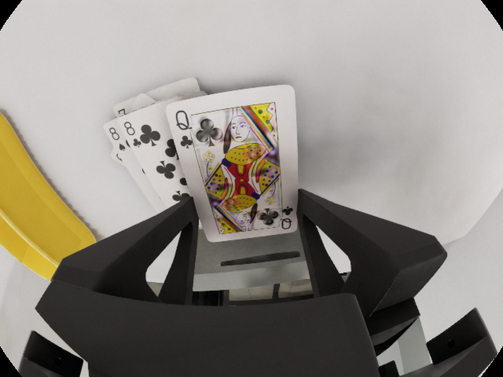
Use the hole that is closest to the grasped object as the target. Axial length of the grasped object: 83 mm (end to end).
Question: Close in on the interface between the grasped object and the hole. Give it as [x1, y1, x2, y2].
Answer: [120, 0, 430, 310]
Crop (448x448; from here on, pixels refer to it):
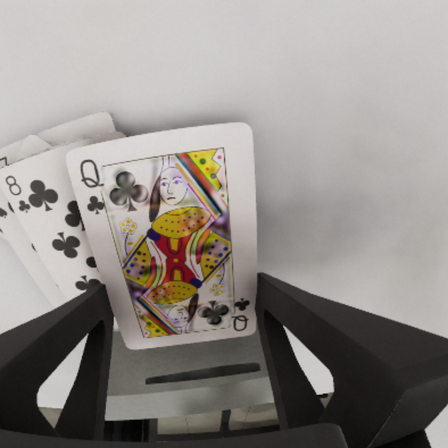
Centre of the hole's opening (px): [201, 373]
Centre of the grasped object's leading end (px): [191, 343]
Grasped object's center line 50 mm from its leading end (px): [171, 237]
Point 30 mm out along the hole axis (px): [192, 343]
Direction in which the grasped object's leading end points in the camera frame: [0.13, 0.82, 0.56]
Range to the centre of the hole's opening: 15.6 cm
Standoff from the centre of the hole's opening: 34 mm
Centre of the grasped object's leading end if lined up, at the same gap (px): [191, 338]
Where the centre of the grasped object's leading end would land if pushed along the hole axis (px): [201, 377]
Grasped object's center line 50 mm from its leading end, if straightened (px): [164, 252]

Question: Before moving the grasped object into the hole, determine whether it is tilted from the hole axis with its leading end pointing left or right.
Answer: Left

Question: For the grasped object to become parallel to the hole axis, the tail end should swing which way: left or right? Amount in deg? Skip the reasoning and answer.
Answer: Left, 4°

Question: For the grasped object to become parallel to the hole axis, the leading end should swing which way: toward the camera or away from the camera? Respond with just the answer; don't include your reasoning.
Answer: Away

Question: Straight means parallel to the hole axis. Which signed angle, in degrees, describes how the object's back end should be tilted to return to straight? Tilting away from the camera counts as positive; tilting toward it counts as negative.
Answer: -9°

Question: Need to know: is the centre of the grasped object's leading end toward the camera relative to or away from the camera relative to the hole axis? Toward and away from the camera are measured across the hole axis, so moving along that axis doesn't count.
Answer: Toward
